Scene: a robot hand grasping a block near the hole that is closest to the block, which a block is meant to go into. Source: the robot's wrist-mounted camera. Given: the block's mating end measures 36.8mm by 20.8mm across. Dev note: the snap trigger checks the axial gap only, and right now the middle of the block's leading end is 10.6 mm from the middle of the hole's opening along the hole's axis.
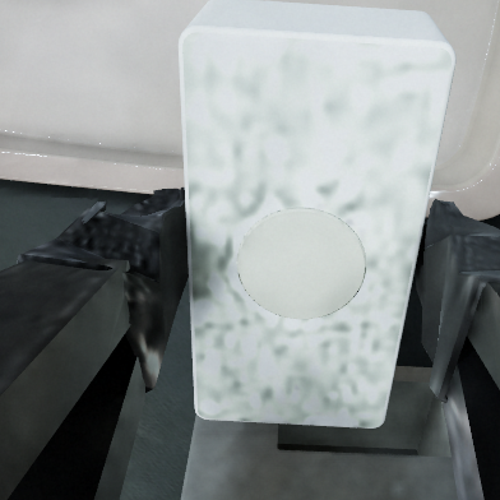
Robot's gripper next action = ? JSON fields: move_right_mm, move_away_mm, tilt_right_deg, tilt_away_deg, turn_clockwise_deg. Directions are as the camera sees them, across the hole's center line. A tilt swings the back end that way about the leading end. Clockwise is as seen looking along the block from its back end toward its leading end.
{"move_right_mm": 15.9, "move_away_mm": 5.0, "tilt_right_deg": 1, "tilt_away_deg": -4, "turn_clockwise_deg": -1}
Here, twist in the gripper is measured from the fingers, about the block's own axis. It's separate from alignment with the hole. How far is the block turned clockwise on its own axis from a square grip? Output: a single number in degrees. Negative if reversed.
0
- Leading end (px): (291,388)
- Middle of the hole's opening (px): (362,414)
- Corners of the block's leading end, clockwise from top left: (211,351), (374,360), (382,430), (196,420)
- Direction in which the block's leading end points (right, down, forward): [-0.06, 0.80, 0.60]
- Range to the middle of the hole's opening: 13.9 cm
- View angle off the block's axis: 47°
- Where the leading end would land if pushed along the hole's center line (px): (289,421)
